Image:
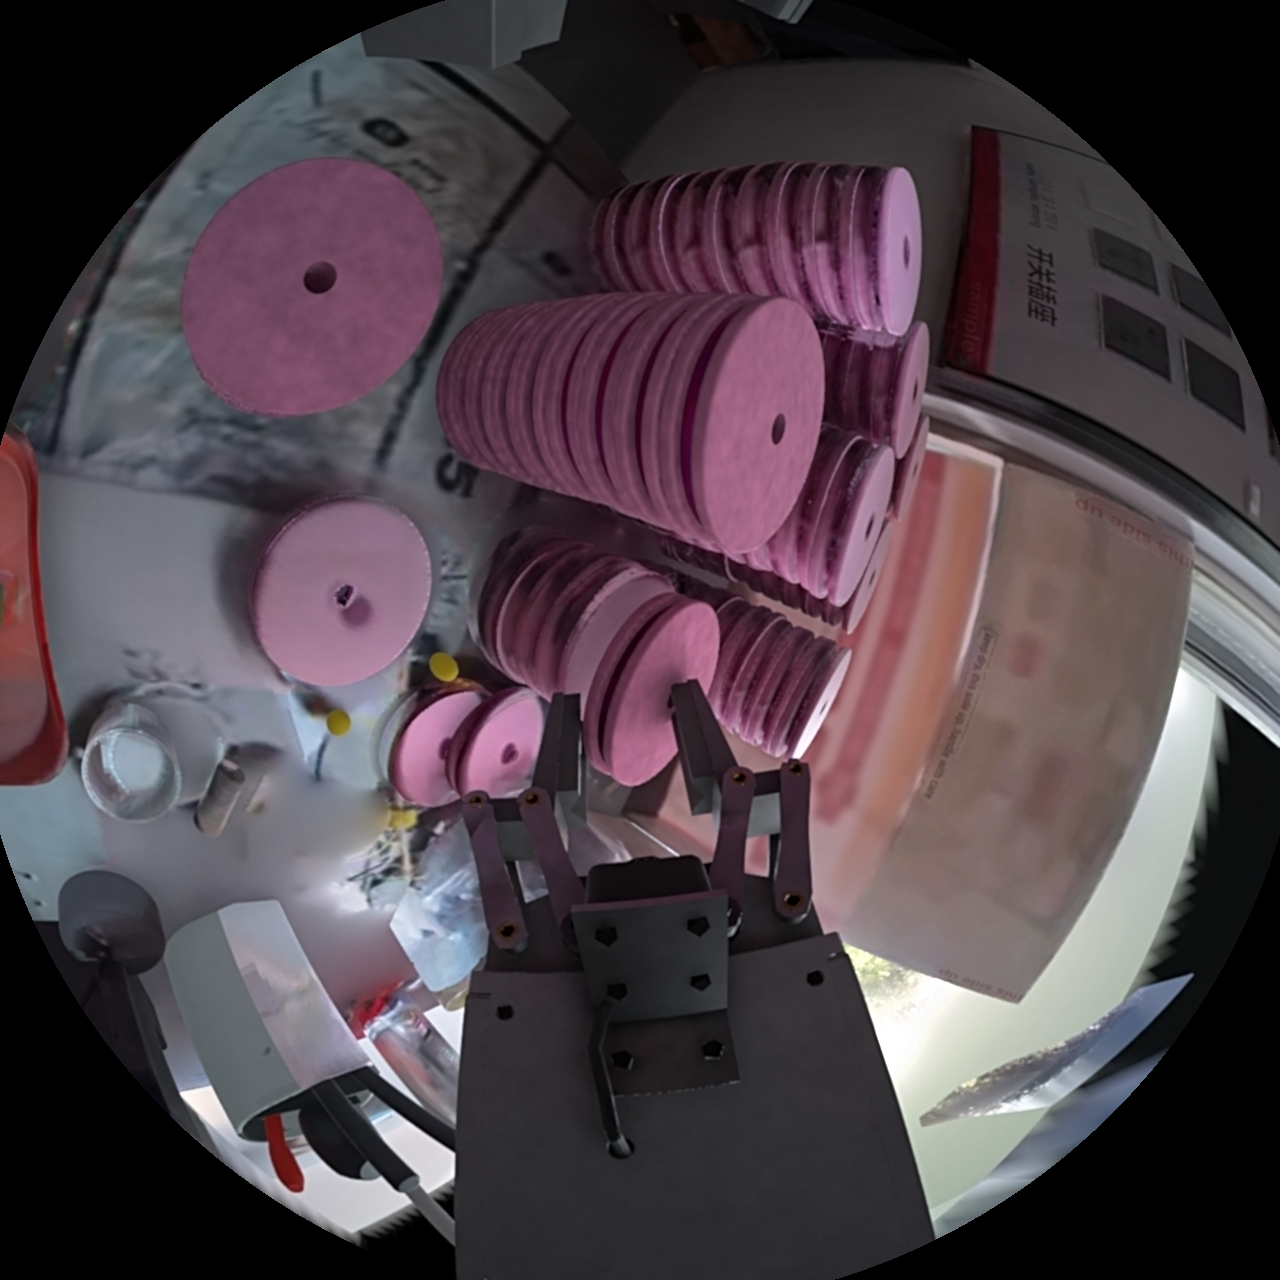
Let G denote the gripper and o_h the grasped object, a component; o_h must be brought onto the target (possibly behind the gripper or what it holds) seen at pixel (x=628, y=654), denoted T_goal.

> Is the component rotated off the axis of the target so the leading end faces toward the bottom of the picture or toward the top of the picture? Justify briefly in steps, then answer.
Leading end at (644,684)
10 mm back along its center line: (662,692)
If it were straight, that would be at (661,694)
The difference has a component of 2.3 px toward the top of the picture
At about 2.24 px/mm, that's 2.3 / 2.24 = 1.0 mm
Its rear end leans asin(1.0 / 10) = 6° that way, so its leading end points toward the bottom of the picture
So: down
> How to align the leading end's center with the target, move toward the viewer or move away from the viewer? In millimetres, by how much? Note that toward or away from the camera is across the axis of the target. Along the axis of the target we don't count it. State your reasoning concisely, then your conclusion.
Leading end at (644,684), target at (628,654)
Gap along the axis ≈ 24.8 mm
Pushed straight on, it lands at (605,660)
Its miss has a component of 16.8 px toward the viewer
Scale that way ≈ 1.04 px/mm
Offset = 16.8 / 1.04 = 16.2 mm
So: 16.2 mm away
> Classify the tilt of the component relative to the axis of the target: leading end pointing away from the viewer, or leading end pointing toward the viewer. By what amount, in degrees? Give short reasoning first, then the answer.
Leading end at (644,684)
10 mm back along its center line: (662,692)
If it were straight, that would be at (661,694)
The difference has a component of 0.1 px away from the viewer
At about 0.91 px/mm, that's 0.1 / 0.91 = 0.1 mm
Its rear end leans asin(0.1 / 10) = 1° that way, so its leading end points toward the viewer
So: 1° toward
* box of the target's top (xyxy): [564, 574, 678, 728]
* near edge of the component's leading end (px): (599,660)
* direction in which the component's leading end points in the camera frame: [-0.82, -0.33, 0.47]
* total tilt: 6°
